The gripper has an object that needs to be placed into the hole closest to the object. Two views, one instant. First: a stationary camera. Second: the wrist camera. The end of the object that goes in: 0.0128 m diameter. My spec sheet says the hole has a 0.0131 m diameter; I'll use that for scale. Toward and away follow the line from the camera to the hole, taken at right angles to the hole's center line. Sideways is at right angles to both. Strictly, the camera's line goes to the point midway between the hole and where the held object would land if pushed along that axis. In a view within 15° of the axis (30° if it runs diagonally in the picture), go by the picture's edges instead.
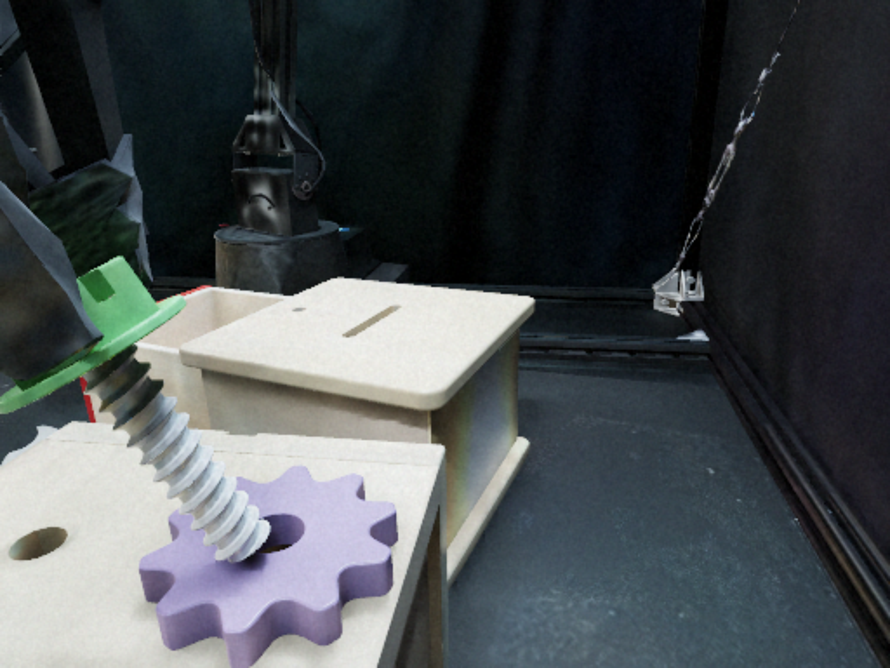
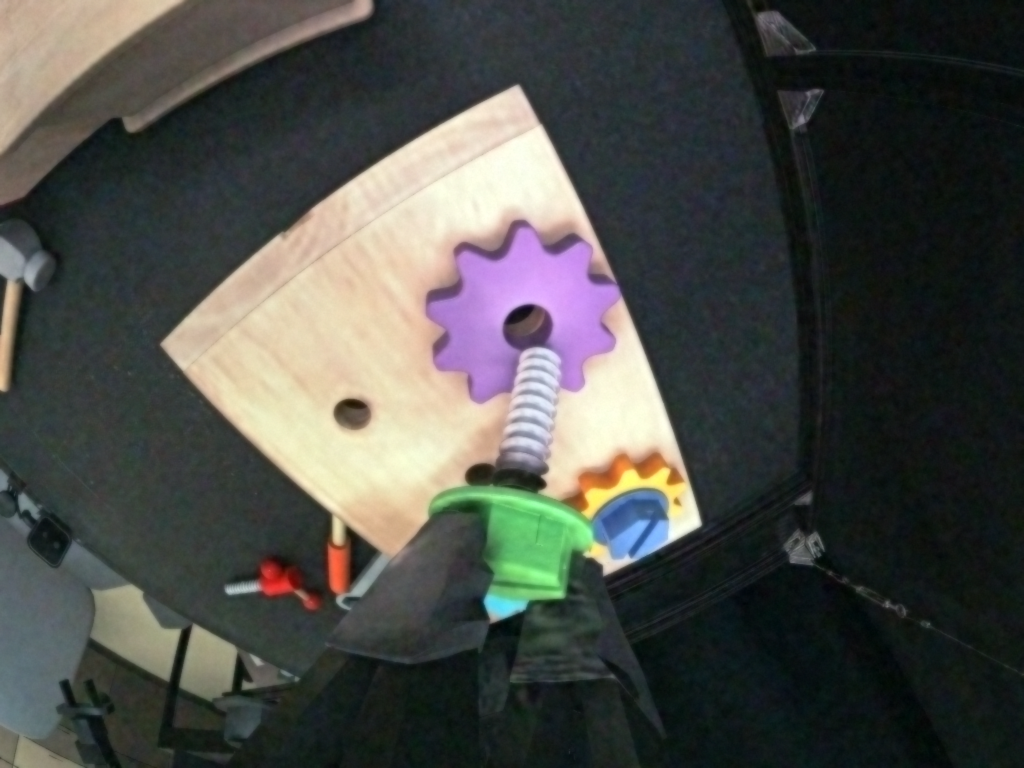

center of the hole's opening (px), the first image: (273, 532)
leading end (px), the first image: (247, 542)
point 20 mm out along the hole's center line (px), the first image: (262, 451)
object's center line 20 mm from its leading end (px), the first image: (190, 467)
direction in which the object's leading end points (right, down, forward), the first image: [0.45, 0.83, 0.32]
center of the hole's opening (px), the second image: (528, 327)
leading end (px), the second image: (540, 360)
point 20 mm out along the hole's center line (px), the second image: (546, 366)
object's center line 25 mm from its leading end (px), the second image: (526, 437)
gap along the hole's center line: 3.7 mm
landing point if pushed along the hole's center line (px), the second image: (537, 353)
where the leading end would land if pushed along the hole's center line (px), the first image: (250, 557)

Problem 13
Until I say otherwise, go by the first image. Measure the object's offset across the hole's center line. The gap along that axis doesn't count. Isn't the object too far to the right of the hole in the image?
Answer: No

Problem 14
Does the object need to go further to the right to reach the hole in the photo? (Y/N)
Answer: Y

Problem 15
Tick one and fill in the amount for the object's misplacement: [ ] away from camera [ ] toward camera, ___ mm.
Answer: Toward camera, 6.5 mm

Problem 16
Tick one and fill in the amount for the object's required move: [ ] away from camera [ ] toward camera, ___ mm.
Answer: Away from camera, 6.5 mm

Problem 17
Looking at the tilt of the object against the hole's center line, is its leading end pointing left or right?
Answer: right

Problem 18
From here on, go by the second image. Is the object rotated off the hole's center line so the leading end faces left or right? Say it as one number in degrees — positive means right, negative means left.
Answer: 25

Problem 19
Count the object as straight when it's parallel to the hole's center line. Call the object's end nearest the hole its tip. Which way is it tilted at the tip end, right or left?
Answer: right
